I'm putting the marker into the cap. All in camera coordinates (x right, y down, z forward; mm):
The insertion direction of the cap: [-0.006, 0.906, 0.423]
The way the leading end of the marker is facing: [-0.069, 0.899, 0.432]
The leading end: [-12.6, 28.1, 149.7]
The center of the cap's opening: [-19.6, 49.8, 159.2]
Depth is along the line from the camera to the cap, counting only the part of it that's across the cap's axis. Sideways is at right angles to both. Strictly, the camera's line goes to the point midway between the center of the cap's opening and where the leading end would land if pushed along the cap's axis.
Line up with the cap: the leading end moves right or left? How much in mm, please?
6.8 mm left
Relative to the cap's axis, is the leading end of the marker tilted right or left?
Left
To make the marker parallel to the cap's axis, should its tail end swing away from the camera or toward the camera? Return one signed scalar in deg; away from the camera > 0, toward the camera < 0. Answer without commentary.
1
